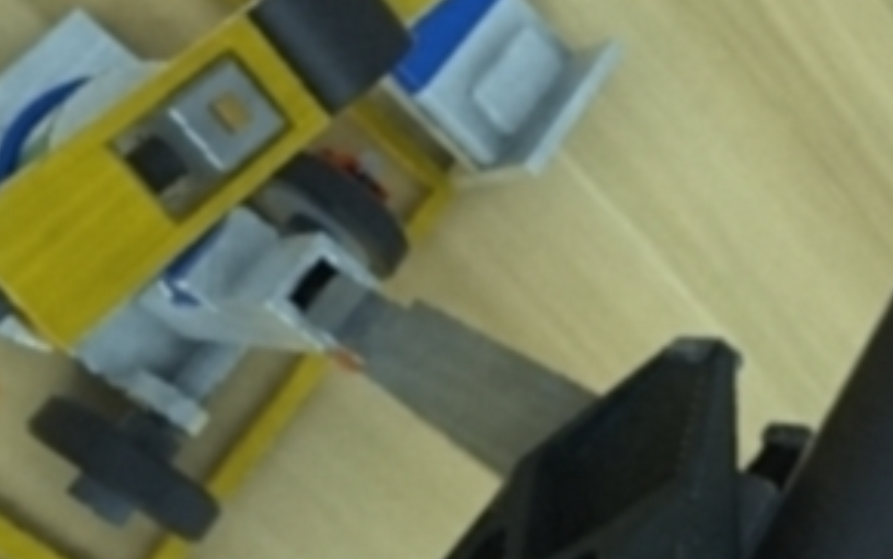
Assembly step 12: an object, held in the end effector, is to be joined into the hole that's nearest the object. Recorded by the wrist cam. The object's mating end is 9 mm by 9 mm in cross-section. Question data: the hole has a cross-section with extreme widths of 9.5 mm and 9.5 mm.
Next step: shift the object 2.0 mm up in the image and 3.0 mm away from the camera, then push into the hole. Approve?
Not yet. Tilt the object's back end 13 degrees up in the image, pivoting on its leading end. Then make that move, and slide it straight in.
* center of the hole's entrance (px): (326, 292)
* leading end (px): (333, 305)
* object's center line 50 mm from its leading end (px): (487, 404)
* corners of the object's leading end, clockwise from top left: (333, 273), (363, 299), (332, 336), (301, 310)
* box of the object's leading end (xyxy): [301, 273, 363, 336]
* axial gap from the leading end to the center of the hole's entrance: 11.3 mm
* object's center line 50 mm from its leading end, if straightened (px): (487, 308)
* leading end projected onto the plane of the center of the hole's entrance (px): (308, 304)
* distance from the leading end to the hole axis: 3.6 mm
